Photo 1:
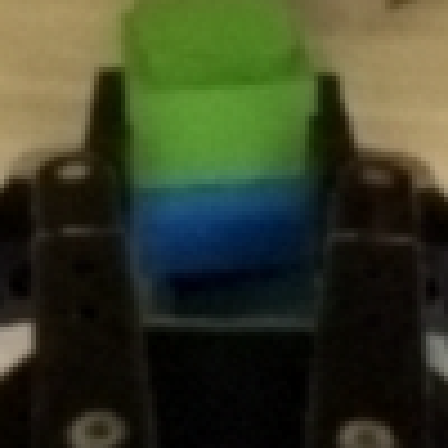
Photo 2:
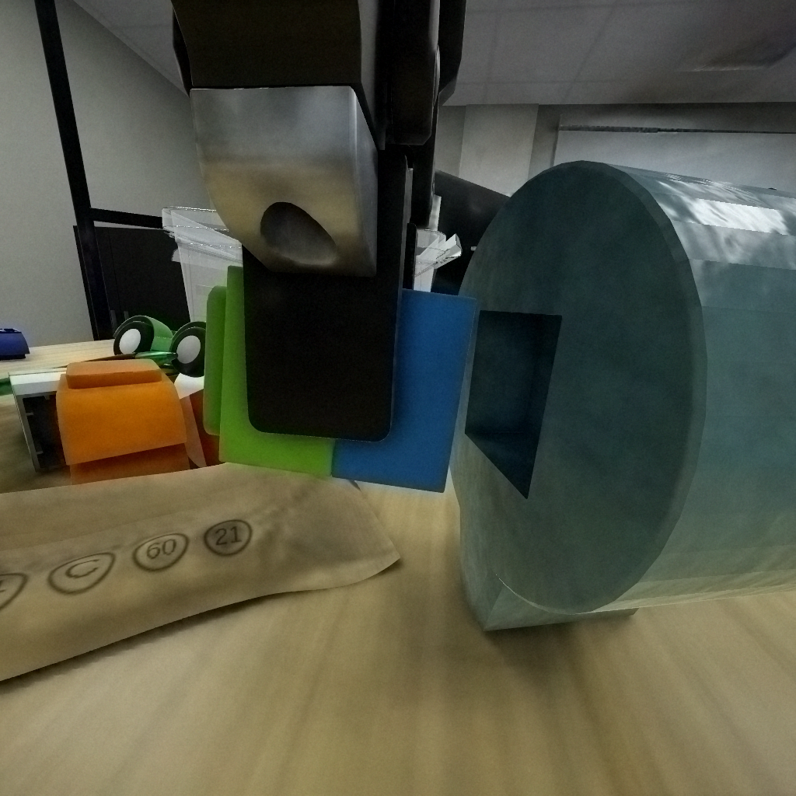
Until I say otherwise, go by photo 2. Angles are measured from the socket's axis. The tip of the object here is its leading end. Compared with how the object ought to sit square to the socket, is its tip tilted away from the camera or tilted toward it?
Toward it
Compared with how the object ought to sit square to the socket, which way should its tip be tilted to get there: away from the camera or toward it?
Away from the camera
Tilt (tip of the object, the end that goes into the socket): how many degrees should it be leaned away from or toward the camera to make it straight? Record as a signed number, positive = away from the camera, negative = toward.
11°
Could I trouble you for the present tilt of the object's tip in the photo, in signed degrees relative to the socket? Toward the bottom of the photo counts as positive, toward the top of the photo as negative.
+7°
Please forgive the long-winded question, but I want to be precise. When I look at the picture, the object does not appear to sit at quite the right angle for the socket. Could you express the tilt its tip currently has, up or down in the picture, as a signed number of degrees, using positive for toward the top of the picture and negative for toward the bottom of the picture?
-7°
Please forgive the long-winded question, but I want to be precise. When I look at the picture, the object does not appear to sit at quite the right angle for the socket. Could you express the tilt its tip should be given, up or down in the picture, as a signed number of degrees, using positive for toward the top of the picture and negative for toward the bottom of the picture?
+7°
